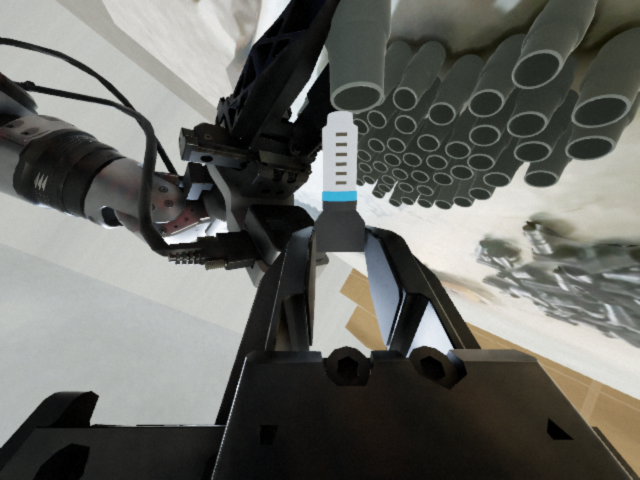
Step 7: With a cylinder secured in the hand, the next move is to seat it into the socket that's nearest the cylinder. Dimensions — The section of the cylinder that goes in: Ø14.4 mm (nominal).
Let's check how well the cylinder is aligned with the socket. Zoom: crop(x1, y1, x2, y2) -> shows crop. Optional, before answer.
crop(250, 50, 480, 280)
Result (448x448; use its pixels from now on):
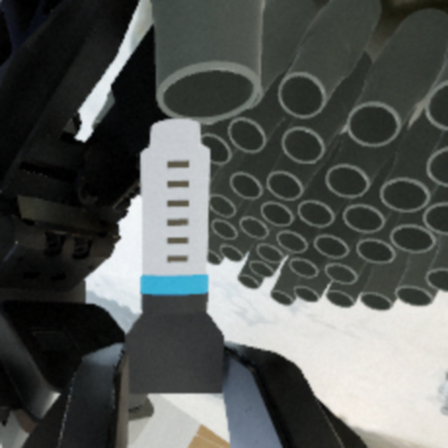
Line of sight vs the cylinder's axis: 75°
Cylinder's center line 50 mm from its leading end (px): [173, 359]
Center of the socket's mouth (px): [207, 98]
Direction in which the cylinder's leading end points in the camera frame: [-0.02, -0.96, -0.26]
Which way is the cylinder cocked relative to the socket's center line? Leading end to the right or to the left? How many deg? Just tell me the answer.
Right, 1°
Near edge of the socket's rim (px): [209, 70]
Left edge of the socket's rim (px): [162, 102]
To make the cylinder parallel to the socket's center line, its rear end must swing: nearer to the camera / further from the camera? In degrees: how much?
Nearer, 11°
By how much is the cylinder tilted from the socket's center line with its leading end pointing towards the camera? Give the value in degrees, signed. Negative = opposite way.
+11
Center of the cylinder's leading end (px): [175, 126]
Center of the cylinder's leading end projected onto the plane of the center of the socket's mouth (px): [175, 100]
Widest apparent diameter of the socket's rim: 92 px
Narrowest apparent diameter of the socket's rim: 50 px
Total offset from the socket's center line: 7 mm
